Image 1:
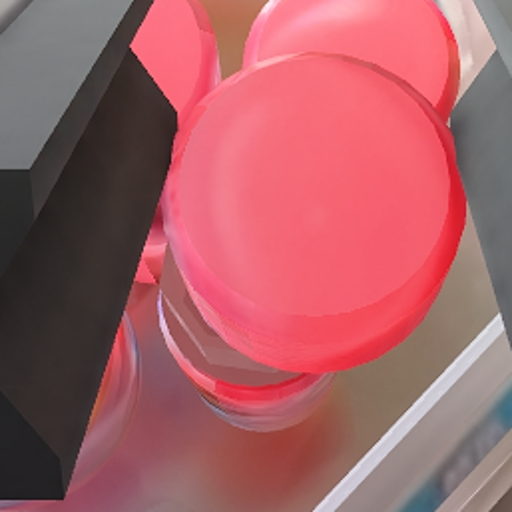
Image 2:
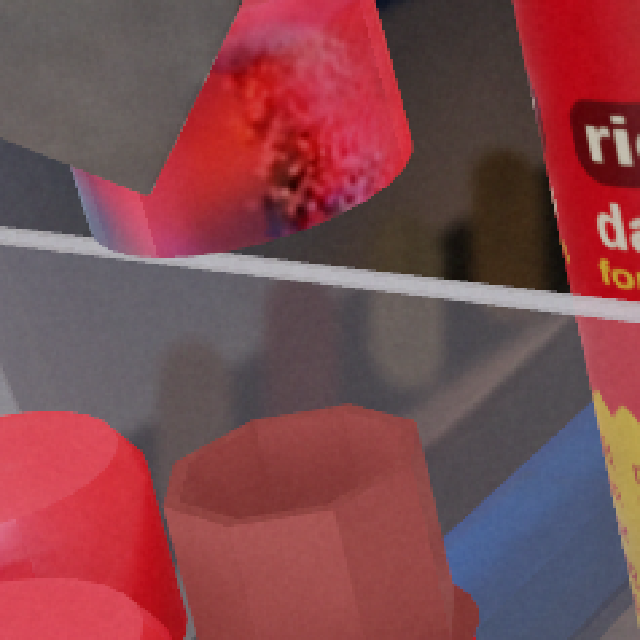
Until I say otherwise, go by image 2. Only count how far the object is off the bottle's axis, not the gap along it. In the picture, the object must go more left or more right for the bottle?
More left
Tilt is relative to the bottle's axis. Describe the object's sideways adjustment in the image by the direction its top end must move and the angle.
Right, 3°
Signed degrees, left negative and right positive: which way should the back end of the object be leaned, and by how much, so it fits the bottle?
+3°
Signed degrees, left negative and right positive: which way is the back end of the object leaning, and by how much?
-3°
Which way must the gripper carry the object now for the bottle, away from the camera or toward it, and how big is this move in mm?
Toward the camera, 7 mm.
